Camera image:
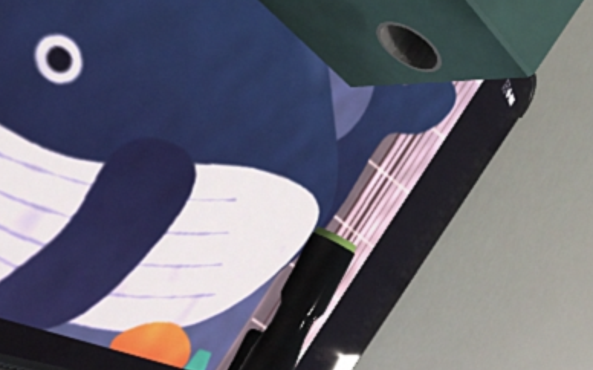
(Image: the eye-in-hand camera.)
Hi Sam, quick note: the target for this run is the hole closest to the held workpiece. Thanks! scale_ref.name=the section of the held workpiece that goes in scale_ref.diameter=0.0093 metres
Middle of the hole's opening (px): (408, 47)
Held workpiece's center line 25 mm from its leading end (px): (276, 351)
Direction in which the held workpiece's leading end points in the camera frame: [0.46, -0.89, -0.03]
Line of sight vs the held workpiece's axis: 85 degrees
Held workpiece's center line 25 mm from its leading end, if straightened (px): (264, 344)
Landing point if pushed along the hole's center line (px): (438, 85)
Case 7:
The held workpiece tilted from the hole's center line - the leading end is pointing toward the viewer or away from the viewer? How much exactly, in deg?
Toward, 1 degree
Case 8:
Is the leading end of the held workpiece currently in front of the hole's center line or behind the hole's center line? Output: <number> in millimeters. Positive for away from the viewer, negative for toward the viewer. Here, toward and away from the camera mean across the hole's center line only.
+6.3
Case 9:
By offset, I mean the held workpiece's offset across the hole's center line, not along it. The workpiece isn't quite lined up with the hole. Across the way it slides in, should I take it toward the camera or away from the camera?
toward
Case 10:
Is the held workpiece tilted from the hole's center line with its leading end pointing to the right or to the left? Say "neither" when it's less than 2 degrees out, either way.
Left
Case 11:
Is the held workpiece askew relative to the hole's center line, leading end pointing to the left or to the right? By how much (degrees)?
Left, 6 degrees
